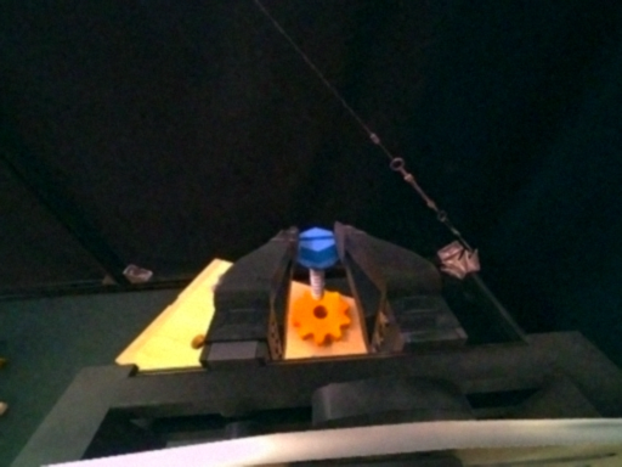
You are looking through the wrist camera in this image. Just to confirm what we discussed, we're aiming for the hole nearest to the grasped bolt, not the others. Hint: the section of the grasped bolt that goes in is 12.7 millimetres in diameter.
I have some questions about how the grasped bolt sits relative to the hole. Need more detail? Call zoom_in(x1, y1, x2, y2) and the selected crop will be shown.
zoom_in(240, 210, 370, 340)
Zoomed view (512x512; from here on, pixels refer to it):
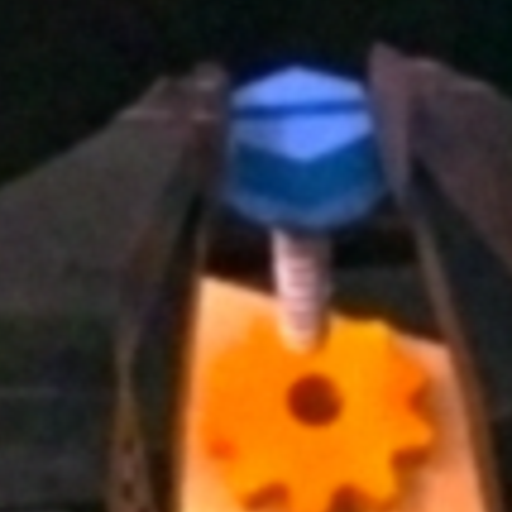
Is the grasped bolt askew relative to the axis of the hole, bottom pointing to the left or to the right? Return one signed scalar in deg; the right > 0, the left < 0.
-1
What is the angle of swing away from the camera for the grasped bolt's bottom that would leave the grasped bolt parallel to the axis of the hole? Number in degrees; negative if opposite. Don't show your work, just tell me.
5
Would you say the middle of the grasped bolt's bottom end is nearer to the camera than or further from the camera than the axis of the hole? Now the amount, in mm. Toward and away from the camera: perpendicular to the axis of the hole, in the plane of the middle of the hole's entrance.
0 mm
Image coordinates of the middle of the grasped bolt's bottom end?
[304, 335]
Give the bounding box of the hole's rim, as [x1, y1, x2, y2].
[287, 373, 345, 426]
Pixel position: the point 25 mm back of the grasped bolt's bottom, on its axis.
[303, 250]
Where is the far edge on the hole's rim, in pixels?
[314, 373]
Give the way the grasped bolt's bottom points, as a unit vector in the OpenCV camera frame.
[0.03, 0.82, 0.57]
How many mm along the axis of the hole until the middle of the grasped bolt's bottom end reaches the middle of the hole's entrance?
25 mm
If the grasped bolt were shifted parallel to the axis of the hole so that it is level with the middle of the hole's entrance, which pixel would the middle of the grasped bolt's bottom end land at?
[307, 399]
